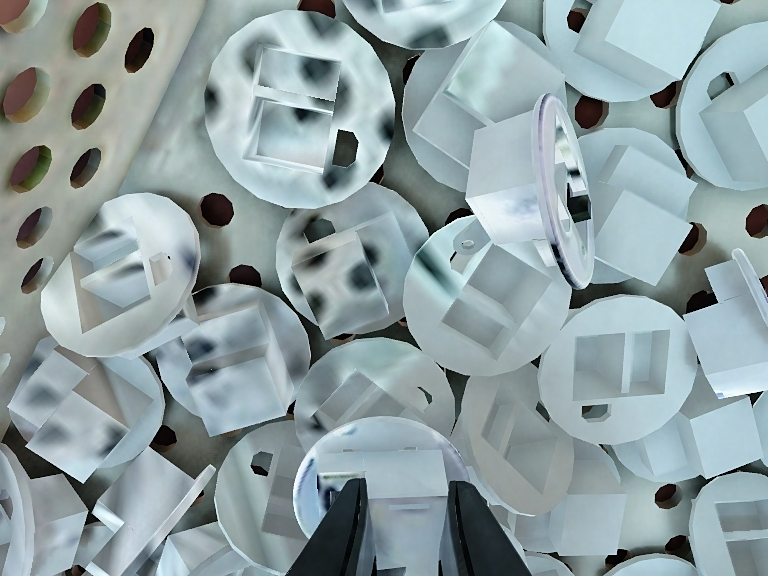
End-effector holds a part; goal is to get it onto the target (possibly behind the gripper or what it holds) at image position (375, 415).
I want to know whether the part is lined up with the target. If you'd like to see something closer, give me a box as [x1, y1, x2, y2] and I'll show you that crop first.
[170, 166, 580, 576]
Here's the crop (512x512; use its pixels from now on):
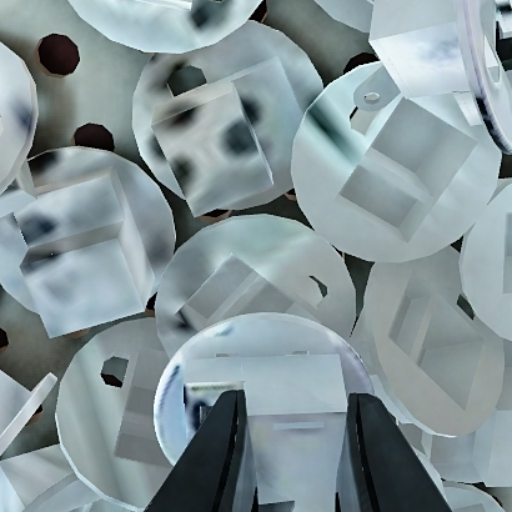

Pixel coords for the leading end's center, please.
[265, 404]

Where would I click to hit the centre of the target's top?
[256, 312]

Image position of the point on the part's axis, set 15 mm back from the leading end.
[268, 475]

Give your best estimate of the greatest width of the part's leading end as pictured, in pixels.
216

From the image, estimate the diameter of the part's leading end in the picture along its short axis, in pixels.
185

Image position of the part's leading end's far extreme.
[273, 493]

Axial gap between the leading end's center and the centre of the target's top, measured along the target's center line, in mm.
10.8 mm

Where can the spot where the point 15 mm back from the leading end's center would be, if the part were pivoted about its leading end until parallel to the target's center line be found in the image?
[271, 474]

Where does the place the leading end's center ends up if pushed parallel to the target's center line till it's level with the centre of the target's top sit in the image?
[261, 365]

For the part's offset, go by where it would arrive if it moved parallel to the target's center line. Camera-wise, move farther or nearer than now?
Nearer

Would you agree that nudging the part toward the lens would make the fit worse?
No

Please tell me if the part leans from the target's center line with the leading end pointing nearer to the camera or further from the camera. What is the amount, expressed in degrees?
0 degrees

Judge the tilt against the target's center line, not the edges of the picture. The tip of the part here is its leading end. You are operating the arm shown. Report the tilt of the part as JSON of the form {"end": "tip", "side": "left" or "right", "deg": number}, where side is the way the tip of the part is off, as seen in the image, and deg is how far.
{"end": "tip", "side": "right", "deg": 2}
